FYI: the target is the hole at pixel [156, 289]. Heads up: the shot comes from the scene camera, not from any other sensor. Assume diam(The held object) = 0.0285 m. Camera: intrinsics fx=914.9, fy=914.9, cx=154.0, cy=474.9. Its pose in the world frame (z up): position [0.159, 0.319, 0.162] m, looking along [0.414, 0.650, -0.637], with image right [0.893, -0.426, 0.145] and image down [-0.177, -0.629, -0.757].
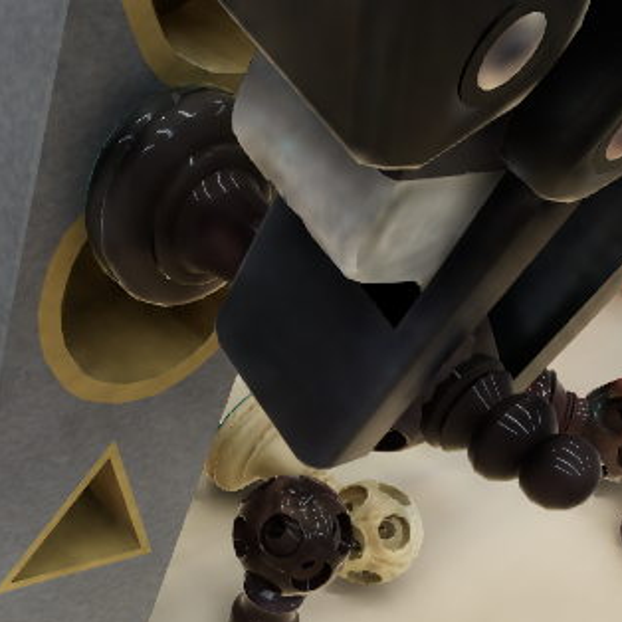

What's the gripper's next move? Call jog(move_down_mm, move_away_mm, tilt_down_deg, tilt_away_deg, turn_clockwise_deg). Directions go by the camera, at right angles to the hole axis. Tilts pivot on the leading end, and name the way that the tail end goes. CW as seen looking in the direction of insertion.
jog(12.4, 12.0, -1, 0, 0)
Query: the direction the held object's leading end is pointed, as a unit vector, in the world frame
[-0.14, 0.99, 0.01]
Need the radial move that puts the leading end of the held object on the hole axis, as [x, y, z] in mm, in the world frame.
[2.1, 0.3, -17.1]
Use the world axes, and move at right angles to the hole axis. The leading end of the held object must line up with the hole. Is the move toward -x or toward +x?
+x
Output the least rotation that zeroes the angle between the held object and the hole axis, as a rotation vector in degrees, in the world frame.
[-1, 0, 0]
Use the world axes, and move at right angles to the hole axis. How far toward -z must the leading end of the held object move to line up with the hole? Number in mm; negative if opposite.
17.1
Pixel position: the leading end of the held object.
(170, 186)
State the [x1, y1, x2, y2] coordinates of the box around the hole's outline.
[60, 182, 243, 384]
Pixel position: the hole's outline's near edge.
(86, 239)
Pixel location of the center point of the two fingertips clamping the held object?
(359, 379)
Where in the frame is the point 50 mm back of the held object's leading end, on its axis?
(442, 392)
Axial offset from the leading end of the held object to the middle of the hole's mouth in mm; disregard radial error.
2.0 mm
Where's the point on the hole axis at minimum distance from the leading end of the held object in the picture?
(164, 296)
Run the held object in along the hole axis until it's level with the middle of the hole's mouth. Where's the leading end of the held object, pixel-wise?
(162, 180)
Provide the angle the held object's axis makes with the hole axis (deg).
0.8 degrees
